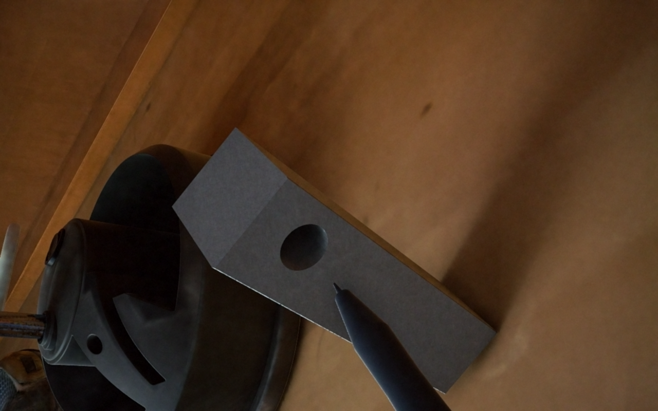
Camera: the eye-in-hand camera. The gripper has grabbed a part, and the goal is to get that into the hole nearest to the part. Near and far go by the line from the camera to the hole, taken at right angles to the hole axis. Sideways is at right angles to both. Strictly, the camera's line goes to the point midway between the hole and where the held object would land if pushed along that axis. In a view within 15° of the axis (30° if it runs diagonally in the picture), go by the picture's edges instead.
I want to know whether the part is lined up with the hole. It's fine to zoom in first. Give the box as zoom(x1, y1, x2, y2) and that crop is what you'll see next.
zoom(190, 170, 420, 400)
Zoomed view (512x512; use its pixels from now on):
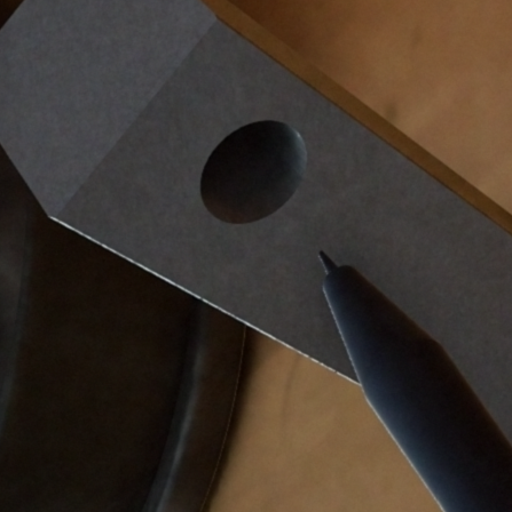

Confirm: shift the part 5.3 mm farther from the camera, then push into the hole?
Not yet. That move goes the wrong way. Swing the part's tail end 5° right, pivoting on its leading end. Move the part 5.3 mm closer to the camera. Then push it straight in.

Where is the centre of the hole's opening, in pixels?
[254, 172]

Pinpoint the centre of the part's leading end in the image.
[320, 251]

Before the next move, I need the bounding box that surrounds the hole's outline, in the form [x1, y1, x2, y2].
[200, 120, 306, 223]

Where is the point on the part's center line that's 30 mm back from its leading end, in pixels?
[456, 447]

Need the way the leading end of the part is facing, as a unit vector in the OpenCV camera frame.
[-0.41, -0.50, 0.76]

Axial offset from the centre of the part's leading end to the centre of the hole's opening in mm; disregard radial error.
10.5 mm

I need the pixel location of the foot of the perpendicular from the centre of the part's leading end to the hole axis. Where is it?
[299, 222]

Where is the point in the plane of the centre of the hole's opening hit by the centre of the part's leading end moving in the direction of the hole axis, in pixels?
[275, 202]

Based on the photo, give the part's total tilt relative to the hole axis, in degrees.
5°
